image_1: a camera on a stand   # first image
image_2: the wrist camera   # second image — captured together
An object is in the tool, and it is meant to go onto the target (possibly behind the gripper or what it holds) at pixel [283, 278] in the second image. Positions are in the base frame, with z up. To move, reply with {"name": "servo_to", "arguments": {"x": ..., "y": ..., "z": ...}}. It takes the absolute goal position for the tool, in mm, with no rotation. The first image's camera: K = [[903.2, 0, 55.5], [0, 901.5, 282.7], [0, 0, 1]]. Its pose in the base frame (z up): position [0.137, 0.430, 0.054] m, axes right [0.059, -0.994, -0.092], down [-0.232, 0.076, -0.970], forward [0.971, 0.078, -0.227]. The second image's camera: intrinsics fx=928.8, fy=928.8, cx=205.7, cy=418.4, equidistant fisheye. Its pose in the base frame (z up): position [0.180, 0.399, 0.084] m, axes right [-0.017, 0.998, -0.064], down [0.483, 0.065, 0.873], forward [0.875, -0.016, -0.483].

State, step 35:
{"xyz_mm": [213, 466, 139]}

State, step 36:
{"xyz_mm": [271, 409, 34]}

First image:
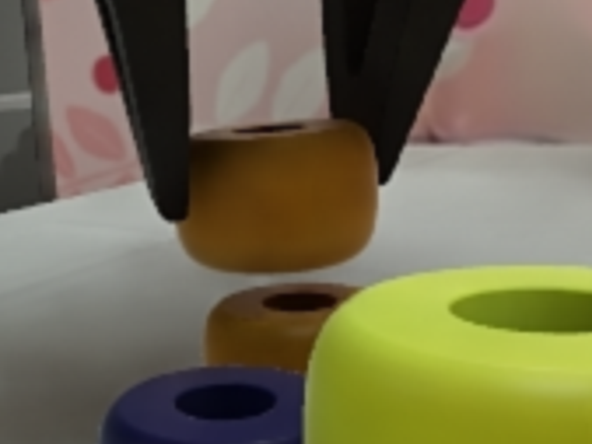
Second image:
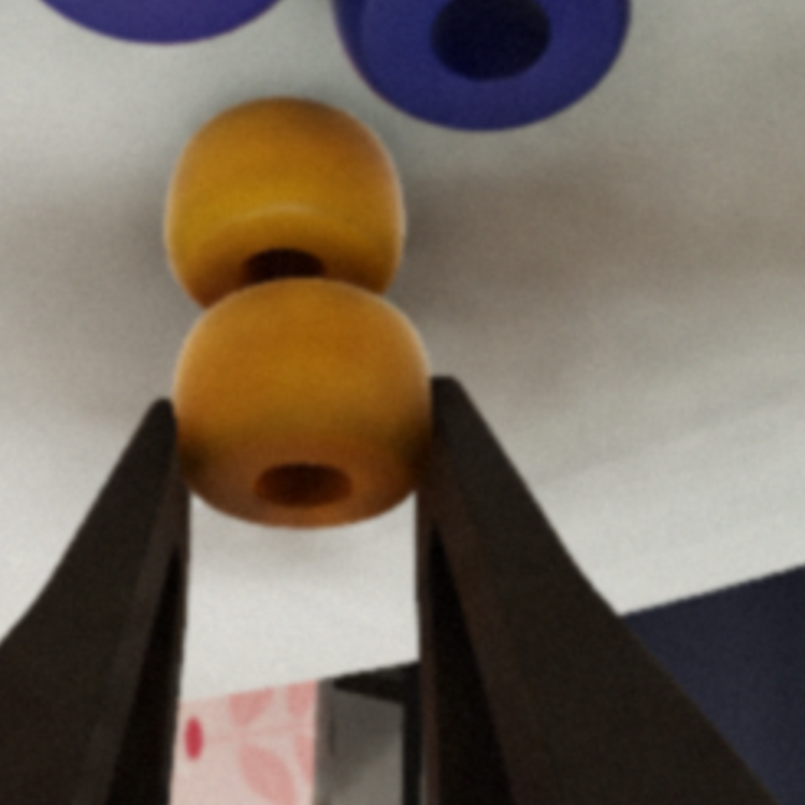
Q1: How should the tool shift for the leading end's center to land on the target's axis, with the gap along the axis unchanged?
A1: {"name": "servo_to", "arguments": {"x": 268, "y": 406, "z": 34}}
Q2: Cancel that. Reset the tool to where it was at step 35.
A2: {"name": "servo_to", "arguments": {"x": 213, "y": 466, "z": 139}}
